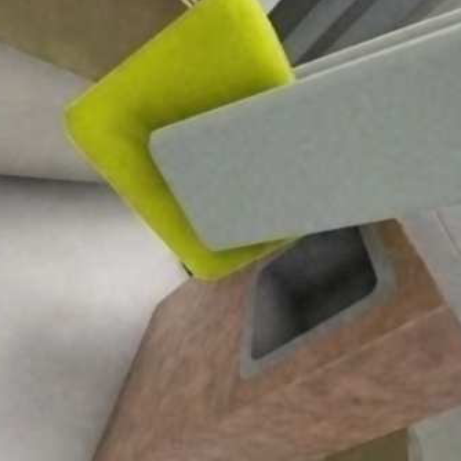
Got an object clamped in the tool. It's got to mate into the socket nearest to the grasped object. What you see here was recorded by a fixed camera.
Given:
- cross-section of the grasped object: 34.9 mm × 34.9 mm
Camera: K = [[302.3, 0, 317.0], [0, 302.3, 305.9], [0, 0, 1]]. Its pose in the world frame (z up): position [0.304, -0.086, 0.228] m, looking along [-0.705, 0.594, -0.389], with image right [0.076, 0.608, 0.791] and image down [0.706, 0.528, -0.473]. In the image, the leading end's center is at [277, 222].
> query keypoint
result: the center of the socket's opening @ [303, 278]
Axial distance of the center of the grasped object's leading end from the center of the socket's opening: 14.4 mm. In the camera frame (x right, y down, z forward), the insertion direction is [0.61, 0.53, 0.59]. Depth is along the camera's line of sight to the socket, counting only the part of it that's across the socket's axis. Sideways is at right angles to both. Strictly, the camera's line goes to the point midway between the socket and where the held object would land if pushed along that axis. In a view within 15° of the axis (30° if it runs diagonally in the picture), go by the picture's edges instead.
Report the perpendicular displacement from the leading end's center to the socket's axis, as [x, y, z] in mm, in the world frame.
[4.7, 0.0, -3.9]

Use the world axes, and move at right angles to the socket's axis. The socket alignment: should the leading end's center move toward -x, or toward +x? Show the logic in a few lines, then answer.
Move toward the bottom of the picture ≈ 5.5 mm, along [0.41, 0.00, -0.91]
Move away from the viewer ≈ -2.7 mm, along [-0.91, 0.00, -0.41]
x: 5.5 × 0.41 + -2.7 × -0.91 = 4.7 mm
So: +x

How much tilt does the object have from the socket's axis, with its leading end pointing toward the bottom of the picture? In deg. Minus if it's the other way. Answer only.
13

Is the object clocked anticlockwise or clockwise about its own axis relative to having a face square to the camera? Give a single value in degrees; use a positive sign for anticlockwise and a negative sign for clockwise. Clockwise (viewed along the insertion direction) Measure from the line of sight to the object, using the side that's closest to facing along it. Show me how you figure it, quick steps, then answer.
Across its leading end, its midline runs from [220, 252] to [340, 189]
Square to the camera, that would run from [219, 260] to [336, 184]
So it's rolled about 15° clockwise
So: -15

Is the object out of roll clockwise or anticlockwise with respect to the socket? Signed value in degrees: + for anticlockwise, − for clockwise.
2

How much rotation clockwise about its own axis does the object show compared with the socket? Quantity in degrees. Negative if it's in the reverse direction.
-2

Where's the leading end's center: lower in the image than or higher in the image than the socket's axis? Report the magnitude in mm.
Higher, 5.5 mm

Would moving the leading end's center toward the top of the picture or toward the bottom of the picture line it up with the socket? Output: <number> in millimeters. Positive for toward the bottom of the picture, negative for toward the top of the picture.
5.5

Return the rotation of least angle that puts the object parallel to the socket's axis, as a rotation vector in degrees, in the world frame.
[11, 0, 7]

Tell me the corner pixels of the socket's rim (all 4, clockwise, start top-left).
[257, 271], [349, 203], [380, 288], [249, 364]

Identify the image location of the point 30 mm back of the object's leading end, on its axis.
[191, 85]

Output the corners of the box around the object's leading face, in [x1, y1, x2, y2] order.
[204, 170, 350, 290]

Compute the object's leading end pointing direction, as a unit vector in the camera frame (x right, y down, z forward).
[0.46, 0.69, 0.56]

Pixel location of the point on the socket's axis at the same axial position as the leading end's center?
[264, 242]

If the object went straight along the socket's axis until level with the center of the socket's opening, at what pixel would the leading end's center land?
[314, 259]
